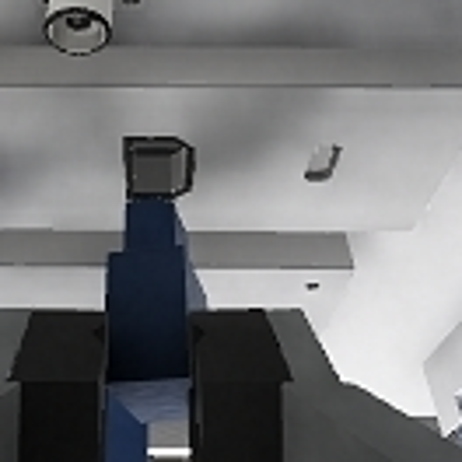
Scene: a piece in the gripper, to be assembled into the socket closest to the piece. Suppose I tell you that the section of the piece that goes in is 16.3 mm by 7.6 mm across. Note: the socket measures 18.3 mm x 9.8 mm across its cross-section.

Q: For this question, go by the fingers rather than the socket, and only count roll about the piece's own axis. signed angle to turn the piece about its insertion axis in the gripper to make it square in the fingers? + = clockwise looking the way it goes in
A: +14°
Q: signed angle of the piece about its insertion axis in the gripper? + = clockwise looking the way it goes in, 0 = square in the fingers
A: -14°
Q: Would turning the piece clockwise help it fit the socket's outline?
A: Yes.
